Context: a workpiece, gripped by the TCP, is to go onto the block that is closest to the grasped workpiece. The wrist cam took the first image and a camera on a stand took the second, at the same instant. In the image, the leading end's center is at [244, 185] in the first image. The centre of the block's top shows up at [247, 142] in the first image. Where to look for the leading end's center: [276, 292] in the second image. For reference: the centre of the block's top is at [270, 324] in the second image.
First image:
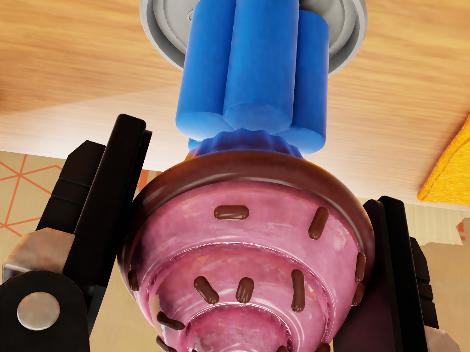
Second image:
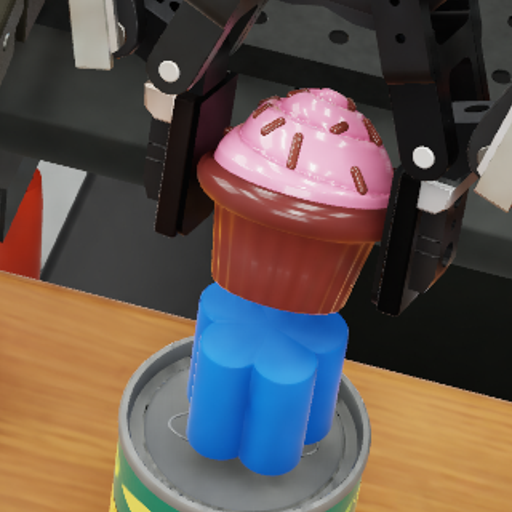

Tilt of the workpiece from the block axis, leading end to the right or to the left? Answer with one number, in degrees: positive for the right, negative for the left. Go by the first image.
-4

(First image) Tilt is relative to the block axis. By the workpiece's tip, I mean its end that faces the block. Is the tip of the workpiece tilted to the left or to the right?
The tip is tilted to the left.

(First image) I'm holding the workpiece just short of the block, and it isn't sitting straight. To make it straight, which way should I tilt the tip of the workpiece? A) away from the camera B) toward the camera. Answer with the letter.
B

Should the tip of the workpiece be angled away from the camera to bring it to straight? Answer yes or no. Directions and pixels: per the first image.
no
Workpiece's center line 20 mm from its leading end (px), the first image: [245, 240]
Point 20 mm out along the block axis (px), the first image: [240, 216]
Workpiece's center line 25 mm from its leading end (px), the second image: [301, 195]
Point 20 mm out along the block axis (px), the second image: [278, 269]
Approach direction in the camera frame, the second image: [-0.13, 0.66, 0.74]
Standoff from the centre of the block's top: 12 mm
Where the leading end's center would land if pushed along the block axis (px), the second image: [271, 324]
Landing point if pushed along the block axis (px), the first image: [249, 142]
